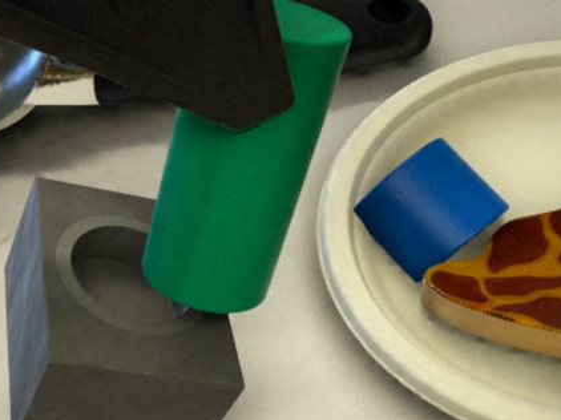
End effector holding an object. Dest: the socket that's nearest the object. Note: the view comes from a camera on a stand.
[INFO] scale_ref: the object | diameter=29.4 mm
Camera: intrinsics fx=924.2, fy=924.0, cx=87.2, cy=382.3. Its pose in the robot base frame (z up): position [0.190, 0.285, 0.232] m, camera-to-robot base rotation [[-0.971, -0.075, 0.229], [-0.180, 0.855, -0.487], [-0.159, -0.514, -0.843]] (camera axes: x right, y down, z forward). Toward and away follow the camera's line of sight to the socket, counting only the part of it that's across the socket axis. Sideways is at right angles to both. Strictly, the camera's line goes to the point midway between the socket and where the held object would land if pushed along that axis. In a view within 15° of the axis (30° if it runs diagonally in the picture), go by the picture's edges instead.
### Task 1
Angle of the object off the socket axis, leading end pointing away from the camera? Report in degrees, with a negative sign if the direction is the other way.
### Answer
-10
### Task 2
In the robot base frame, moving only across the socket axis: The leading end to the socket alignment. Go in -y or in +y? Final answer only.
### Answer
-y
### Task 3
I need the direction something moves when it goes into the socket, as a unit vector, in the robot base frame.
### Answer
[0.42, 0.20, -0.89]
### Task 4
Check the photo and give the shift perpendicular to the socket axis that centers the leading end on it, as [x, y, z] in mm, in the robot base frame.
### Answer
[13.5, -5.2, 5.2]
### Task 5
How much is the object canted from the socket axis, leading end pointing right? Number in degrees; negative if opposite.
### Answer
12
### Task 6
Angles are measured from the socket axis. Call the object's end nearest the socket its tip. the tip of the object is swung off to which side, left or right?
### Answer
right
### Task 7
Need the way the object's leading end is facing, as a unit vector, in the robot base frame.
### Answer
[0.24, 0.40, -0.88]
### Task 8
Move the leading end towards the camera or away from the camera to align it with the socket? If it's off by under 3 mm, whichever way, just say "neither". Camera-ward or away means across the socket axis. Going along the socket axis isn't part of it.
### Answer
neither
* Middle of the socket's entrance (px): (133, 272)
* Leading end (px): (204, 278)
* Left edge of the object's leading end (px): (143, 259)
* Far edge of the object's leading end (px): (219, 251)
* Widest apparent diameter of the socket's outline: 131 px
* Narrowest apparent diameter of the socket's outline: 86 px
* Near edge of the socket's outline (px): (110, 311)
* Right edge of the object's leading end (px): (266, 297)
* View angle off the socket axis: 49°
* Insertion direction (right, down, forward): [-0.30, 0.60, 0.74]
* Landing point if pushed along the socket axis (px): (188, 305)
